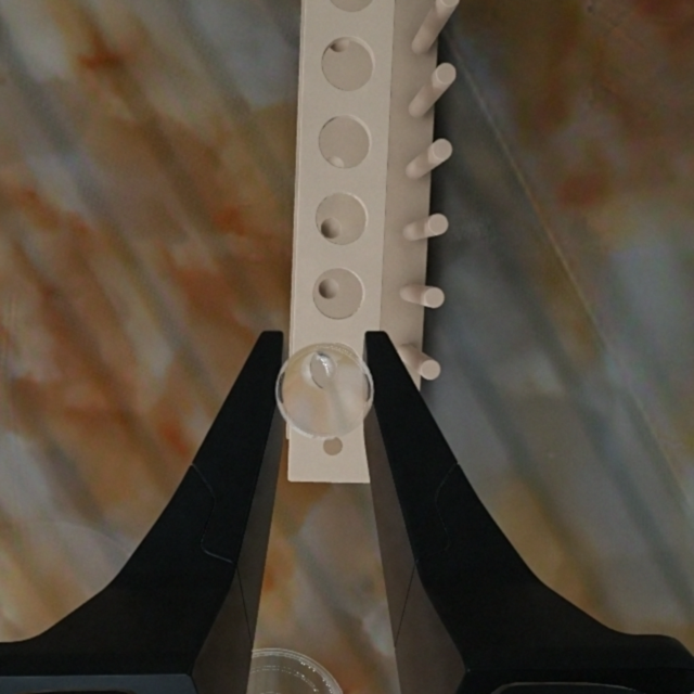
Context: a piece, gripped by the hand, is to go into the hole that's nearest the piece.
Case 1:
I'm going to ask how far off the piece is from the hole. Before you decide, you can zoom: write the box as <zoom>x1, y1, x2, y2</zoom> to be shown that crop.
<zoom>260, 320, 410, 470</zoom>
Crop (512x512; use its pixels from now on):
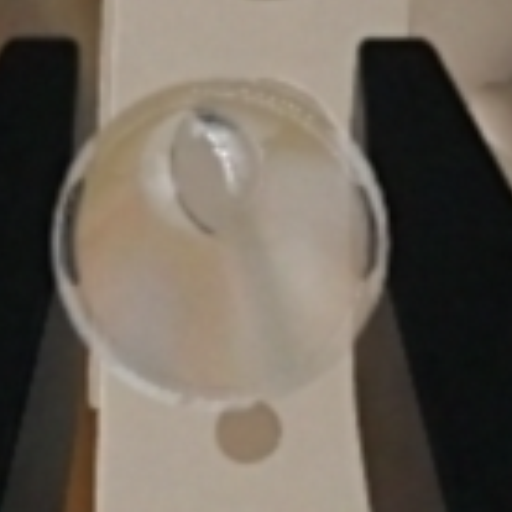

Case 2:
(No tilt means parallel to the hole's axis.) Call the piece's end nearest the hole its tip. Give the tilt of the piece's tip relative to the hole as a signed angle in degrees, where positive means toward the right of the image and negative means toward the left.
+2°

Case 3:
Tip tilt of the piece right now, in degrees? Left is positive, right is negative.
-2°

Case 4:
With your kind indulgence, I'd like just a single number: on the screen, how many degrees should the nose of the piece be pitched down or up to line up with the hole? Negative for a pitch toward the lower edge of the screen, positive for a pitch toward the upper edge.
+6°

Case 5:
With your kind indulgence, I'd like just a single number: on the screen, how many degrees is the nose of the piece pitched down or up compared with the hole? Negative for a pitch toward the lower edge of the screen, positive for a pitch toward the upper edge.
-6°

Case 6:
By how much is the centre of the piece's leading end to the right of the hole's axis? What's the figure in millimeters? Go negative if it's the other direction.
-6.5
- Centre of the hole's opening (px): (258, 163)
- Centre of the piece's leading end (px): (202, 169)
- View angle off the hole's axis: 8 deg
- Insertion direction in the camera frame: [-0.07, -0.10, 0.99]
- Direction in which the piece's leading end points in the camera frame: [-0.04, 0.01, 1.00]

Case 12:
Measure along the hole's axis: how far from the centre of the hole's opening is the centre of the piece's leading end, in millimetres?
Unclear from nearly end-on: probably 0 to 9 mm. A side view would settle it.
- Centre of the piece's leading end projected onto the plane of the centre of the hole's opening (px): (201, 166)
